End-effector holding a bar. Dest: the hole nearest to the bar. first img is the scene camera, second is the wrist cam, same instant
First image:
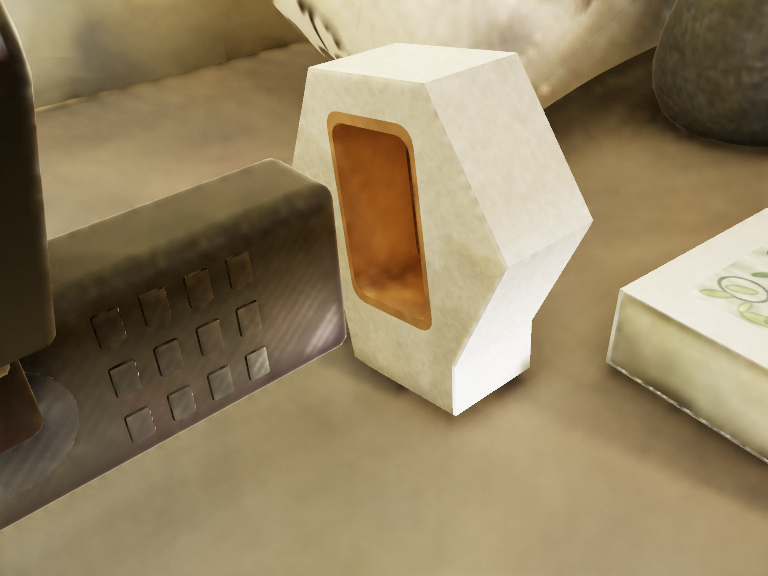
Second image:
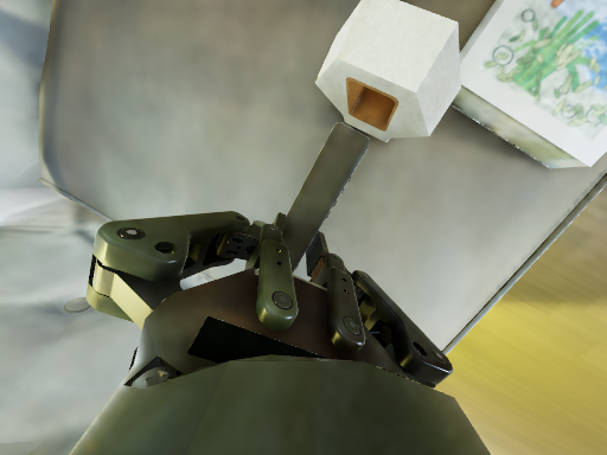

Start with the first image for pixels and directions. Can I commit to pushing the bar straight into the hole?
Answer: Not yet. Roll the bar 8 deg counterclockwise, as seen from its tail end. Then slide it straight in.
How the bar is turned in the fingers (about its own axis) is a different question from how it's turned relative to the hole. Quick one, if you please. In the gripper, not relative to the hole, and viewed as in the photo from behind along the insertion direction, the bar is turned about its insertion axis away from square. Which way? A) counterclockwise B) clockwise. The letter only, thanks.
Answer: A
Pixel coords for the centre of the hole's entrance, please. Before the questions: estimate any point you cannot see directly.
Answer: (379, 222)
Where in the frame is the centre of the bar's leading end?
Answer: (315, 250)
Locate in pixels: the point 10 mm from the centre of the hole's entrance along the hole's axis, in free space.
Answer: (349, 235)
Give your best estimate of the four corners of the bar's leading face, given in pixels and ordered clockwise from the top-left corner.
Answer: (277, 154), (336, 186), (351, 340), (298, 301)
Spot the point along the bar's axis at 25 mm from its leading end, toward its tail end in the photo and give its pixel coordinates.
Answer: (228, 289)
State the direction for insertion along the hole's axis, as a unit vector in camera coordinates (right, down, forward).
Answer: [0.76, -0.38, 0.53]
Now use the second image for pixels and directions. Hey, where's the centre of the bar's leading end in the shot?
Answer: (352, 136)
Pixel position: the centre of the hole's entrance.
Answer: (368, 108)
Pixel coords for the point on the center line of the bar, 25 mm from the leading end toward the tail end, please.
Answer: (334, 167)
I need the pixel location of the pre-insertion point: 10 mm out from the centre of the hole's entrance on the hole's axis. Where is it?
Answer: (361, 122)
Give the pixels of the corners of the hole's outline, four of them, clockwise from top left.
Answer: (348, 78), (396, 100), (383, 130), (350, 114)
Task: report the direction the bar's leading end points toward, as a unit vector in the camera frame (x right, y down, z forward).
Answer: [0.47, -0.83, -0.29]
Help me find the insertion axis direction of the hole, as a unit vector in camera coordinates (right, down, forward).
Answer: [0.47, -0.85, -0.26]
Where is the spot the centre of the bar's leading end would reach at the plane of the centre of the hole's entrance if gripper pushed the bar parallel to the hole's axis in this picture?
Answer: (367, 108)
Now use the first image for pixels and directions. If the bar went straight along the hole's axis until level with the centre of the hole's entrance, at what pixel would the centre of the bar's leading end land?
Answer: (376, 223)
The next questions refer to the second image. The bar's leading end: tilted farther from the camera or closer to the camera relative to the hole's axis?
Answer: closer
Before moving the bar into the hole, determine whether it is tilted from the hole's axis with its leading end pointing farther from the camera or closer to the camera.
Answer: closer
